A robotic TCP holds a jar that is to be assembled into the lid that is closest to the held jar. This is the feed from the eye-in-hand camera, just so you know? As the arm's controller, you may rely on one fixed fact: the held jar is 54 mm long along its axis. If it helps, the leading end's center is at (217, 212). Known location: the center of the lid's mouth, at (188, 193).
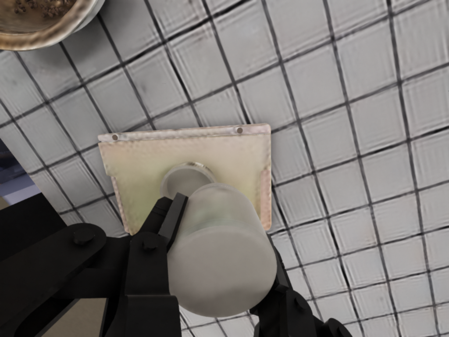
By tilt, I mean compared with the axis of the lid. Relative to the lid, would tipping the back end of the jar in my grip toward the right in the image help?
No
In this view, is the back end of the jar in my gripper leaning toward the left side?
No
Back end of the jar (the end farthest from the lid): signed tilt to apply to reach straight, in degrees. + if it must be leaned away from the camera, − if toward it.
4°
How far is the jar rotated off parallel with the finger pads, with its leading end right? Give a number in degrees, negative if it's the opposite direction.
0
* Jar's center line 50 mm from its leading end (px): (220, 269)
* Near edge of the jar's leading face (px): (227, 184)
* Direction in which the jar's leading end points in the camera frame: [-0.07, -0.27, 0.96]
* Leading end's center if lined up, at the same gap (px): (179, 209)
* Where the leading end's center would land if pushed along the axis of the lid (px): (220, 195)
